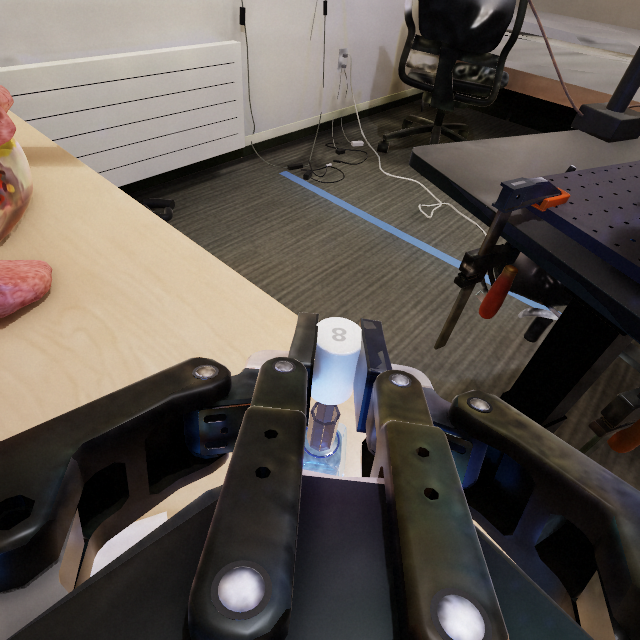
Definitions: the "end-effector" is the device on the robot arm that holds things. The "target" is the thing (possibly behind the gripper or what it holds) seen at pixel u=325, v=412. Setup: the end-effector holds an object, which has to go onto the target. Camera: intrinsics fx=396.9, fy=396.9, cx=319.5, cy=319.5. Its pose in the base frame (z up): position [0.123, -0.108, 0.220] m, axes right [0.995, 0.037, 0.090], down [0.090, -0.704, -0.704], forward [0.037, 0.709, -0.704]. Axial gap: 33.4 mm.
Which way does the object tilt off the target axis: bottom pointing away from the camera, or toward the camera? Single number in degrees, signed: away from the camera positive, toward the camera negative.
-1
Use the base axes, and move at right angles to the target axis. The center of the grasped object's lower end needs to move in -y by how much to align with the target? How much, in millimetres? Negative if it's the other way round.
-9.1
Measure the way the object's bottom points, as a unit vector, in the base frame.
[-0.01, -0.01, -1.00]
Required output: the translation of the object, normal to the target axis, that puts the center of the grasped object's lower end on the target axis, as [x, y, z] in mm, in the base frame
[1.6, 9.1, 0.0]
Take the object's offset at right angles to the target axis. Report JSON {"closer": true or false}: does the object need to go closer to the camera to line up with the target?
{"closer": false}
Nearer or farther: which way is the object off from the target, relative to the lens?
Nearer
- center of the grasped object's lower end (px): (329,385)
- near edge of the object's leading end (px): (325,404)
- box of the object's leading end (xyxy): [305, 366, 353, 405]
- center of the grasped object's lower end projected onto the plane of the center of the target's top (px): (321,430)
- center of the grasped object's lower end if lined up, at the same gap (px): (334,366)
